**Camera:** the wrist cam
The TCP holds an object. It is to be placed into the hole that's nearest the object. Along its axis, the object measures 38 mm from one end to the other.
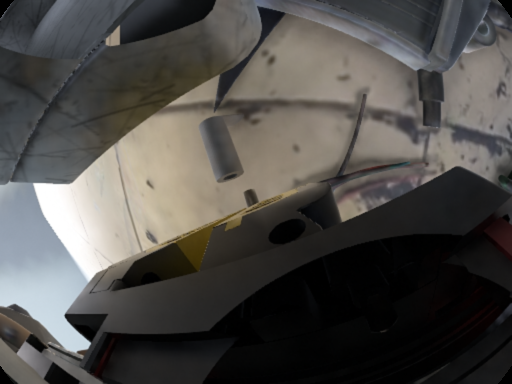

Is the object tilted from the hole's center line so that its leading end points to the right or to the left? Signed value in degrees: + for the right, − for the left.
3
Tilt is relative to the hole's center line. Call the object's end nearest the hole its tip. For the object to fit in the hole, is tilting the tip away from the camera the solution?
No
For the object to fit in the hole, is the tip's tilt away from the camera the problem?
Yes
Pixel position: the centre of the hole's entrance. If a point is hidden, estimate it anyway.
(230, 176)
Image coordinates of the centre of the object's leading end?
(249, 191)
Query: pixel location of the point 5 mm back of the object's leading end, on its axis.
(251, 200)
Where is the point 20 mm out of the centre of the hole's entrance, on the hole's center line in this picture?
(243, 212)
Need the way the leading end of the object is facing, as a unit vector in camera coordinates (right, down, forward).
[-0.31, -0.90, 0.30]
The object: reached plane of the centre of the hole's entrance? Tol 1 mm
no
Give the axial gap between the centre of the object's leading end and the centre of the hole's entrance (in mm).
10.9 mm
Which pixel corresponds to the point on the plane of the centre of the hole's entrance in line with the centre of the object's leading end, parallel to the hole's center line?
(241, 172)
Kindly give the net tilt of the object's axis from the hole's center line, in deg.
10°
